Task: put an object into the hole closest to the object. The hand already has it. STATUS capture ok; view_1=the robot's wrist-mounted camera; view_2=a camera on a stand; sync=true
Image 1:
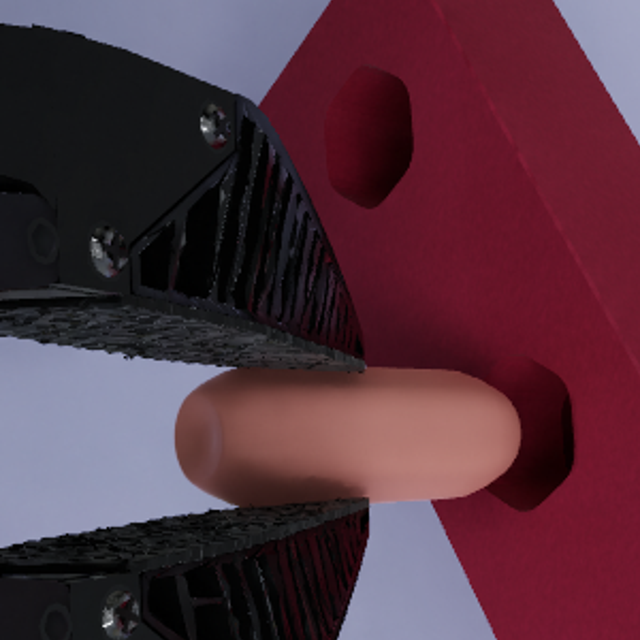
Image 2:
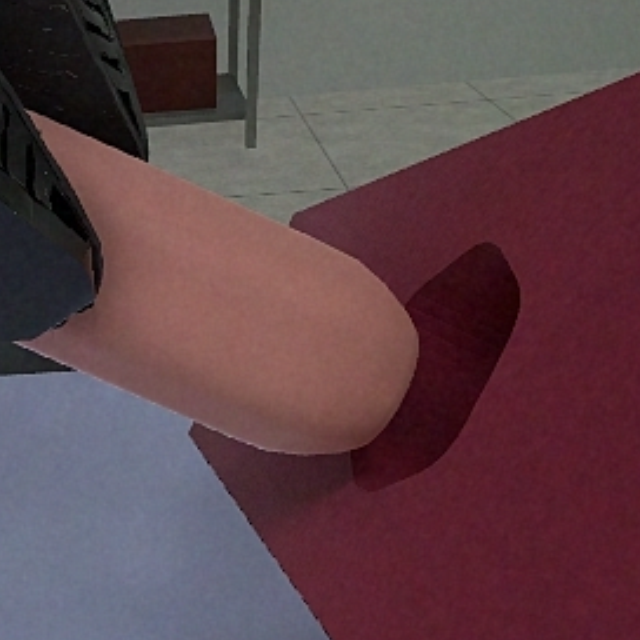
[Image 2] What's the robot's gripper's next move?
Move the object 3.4 mm up in the image. Then guide it straight in.
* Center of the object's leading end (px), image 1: (495, 433)
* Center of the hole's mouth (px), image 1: (519, 432)
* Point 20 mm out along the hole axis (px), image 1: (423, 432)
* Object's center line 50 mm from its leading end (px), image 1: (214, 437)
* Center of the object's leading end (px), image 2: (381, 387)
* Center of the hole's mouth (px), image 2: (422, 368)
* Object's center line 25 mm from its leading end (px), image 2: (150, 285)
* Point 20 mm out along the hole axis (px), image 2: (234, 279)
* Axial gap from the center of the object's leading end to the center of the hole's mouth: 1.8 mm
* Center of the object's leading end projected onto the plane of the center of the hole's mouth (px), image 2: (398, 395)
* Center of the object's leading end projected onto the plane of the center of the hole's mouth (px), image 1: (503, 433)
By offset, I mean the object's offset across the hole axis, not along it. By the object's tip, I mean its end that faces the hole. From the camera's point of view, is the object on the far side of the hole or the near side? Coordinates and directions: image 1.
The far side
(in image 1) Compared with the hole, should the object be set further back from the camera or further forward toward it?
Further forward
